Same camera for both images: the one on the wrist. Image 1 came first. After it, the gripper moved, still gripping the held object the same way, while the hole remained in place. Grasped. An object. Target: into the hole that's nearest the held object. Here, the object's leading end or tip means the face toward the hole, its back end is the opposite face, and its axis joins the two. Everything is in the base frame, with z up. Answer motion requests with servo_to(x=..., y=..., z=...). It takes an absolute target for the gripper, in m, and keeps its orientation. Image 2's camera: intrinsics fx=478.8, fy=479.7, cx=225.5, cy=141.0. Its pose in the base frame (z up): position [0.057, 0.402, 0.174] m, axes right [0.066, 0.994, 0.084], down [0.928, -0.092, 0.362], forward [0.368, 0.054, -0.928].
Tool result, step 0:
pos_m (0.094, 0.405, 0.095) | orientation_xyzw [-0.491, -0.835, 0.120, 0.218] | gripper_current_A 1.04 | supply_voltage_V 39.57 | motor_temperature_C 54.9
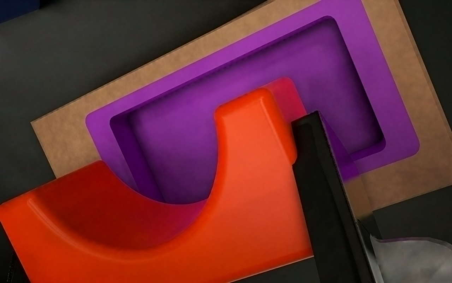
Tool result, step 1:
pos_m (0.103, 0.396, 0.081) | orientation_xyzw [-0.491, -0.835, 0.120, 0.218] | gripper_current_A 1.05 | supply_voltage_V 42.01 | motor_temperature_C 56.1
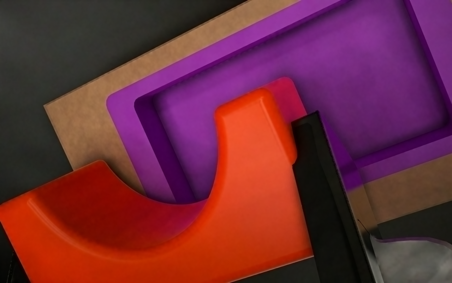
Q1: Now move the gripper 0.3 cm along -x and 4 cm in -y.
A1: servo_to(x=0.100, y=0.356, z=0.081)
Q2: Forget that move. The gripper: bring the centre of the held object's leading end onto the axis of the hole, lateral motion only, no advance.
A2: servo_to(x=0.087, y=0.416, z=0.085)
